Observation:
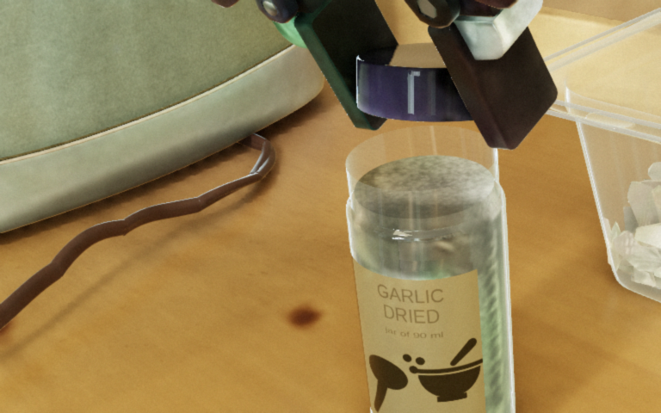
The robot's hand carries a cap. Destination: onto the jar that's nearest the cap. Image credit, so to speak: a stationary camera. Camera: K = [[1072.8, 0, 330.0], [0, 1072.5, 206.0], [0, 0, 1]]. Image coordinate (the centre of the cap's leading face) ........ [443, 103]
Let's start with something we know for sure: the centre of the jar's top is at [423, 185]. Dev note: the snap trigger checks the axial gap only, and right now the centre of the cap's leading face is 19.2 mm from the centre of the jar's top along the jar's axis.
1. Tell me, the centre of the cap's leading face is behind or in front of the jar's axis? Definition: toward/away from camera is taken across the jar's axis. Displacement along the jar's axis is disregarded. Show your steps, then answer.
Leading end at [443, 103], jar at [423, 185]
Gap along the axis ≈ 19.2 mm
Pushed straight on, it lands at [448, 170]
Its miss has a component of 12.6 px away from the viewer
Scale that way ≈ 1.67 px/mm
Offset = 12.6 / 1.67 = 7.5 mm
Final answer: Behind
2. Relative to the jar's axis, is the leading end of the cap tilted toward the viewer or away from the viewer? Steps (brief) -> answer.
If it were straight, the cap would be seen about 68° from end-on
It's seen about 79° from end-on
Its upper end leans 79 - 68 = 11° away from the viewer, so its leading end points toward the viewer
Final answer: Toward
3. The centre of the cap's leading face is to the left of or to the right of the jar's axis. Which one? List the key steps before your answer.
Leading end at [443, 103], jar at [423, 185]
Gap along the axis ≈ 19.2 mm
Pushed straight on, it lands at [448, 170]
Its miss has a component of 25.5 px to the right
Scale that way ≈ 3.81 px/mm
Offset = 25.5 / 3.81 = 6.7 mm
Final answer: Right
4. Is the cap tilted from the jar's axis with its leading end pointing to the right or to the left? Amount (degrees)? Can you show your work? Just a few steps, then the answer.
Leading end at [443, 103]
10 mm back along its center line: [443, 65]
If it were straight, that would be at [440, 67]
The difference has a component of 2.8 px to the right
At about 3.94 px/mm, that's 2.8 / 3.94 = 0.7 mm
Its upper end leans asin(0.7 / 10) = 4° that way, so its leading end points to the left
Final answer: Left, 4 deg
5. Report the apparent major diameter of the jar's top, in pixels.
140 px
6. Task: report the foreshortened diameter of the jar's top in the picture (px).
62 px
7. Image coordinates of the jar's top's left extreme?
[353, 190]
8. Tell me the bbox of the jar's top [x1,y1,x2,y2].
[354, 155, 493, 218]
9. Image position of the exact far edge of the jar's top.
[422, 155]
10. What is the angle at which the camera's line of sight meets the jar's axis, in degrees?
64 deg
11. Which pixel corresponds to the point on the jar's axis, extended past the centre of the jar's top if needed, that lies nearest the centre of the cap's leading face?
[417, 117]
